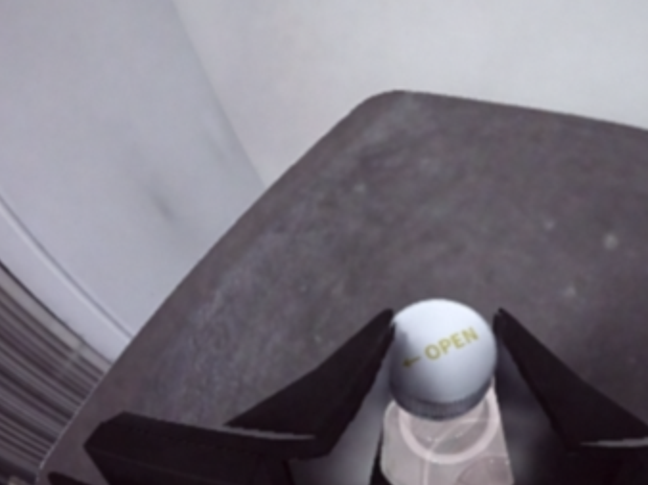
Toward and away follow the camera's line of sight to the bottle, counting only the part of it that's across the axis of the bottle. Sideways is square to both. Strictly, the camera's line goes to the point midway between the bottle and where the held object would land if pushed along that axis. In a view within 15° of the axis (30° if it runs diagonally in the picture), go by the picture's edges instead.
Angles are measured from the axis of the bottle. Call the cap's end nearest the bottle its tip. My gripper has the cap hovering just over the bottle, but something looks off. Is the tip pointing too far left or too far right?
Too far left.
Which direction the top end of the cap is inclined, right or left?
It is inclined to the right.
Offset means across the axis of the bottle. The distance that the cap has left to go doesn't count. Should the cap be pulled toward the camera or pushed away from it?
pulled
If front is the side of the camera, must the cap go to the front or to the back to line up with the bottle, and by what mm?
To the front, 6 mm.
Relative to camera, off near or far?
Far
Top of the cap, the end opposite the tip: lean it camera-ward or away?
Away
